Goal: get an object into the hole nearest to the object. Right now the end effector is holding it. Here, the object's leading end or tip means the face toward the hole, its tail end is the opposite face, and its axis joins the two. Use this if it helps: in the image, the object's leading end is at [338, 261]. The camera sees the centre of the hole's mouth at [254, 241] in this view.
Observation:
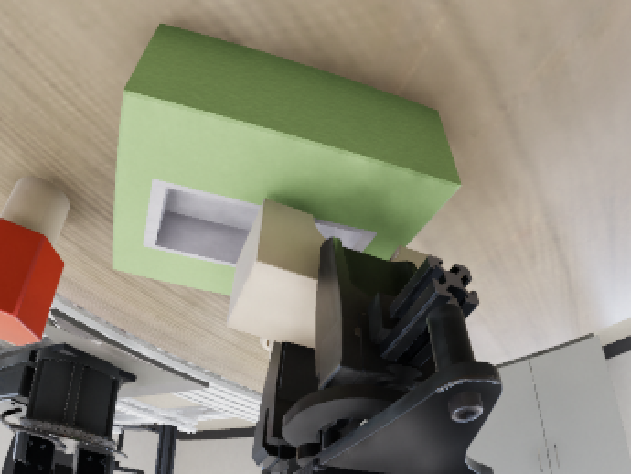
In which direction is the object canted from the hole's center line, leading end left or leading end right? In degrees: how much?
Right, 2 deg
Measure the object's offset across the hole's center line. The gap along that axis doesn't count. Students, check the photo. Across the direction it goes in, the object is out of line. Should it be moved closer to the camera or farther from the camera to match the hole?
Farther
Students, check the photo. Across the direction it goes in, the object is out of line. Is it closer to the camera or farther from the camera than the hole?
Closer
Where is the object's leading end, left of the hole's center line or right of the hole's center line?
Right
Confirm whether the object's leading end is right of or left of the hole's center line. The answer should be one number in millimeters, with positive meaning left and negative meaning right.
-29.1
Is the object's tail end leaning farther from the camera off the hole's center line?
No
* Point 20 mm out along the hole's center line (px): [250, 290]
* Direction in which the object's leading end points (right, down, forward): [0.01, -0.53, 0.85]
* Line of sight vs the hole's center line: 55 deg
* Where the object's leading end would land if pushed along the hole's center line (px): [337, 237]
